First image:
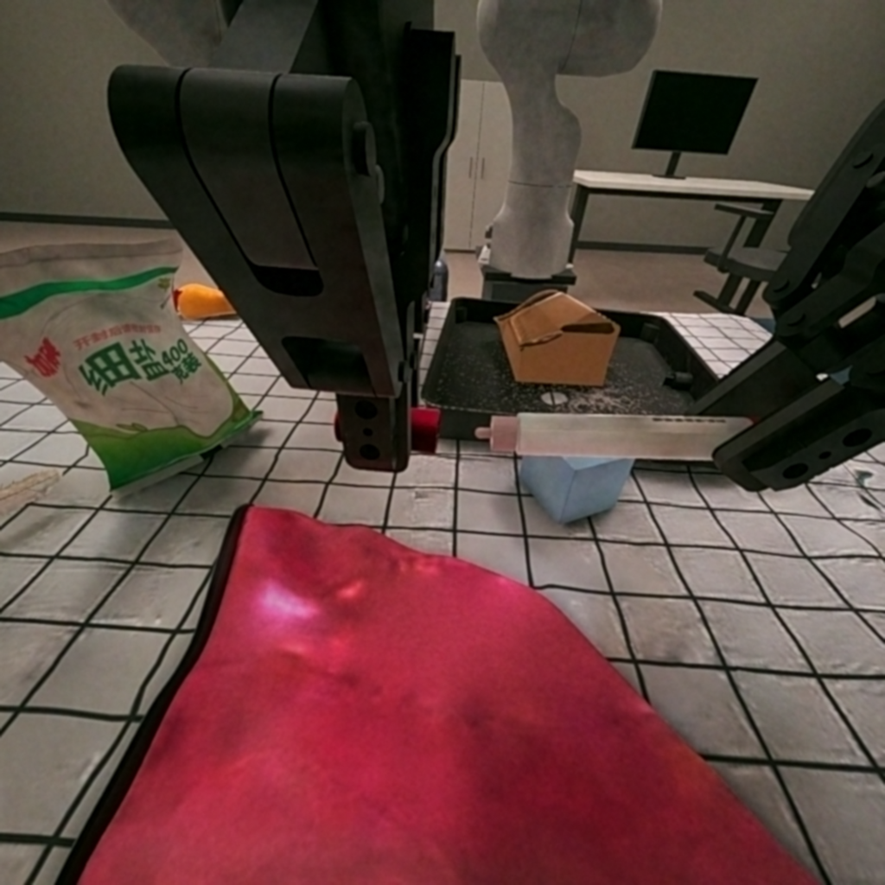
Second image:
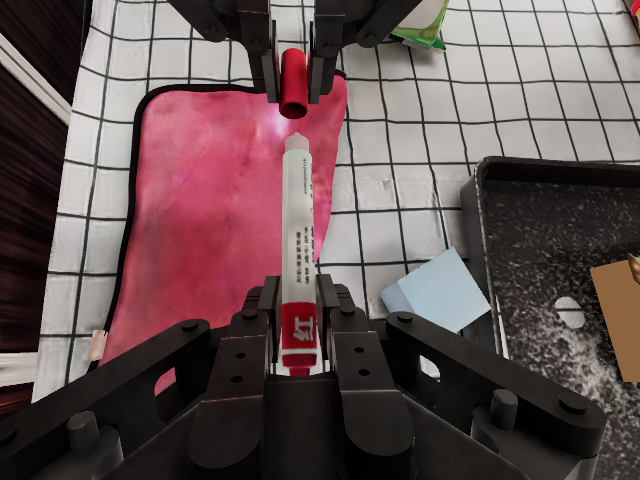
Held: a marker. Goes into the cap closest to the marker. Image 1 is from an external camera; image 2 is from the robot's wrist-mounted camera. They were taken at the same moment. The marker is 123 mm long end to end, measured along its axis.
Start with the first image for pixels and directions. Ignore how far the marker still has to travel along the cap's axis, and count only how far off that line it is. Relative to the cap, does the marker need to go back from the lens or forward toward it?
Forward toward the lens, 1.5 mm.

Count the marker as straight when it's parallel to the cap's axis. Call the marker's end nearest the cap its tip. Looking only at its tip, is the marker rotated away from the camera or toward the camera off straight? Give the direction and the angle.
Away from the camera, 2°

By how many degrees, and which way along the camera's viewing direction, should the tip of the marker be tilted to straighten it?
2° toward the camera
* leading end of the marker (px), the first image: [475, 432]
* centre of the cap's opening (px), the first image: [438, 432]
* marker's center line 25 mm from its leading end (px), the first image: [544, 434]
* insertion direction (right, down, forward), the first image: [-1.00, -0.09, 0.03]
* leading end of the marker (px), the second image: [296, 132]
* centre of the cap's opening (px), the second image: [293, 111]
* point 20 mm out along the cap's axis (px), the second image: [293, 143]
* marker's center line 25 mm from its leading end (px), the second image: [297, 173]
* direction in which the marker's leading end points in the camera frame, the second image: [-0.03, -0.94, 0.35]
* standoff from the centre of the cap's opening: 1.34 cm
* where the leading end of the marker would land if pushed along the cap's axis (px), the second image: [296, 111]
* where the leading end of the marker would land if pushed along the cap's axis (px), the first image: [438, 429]
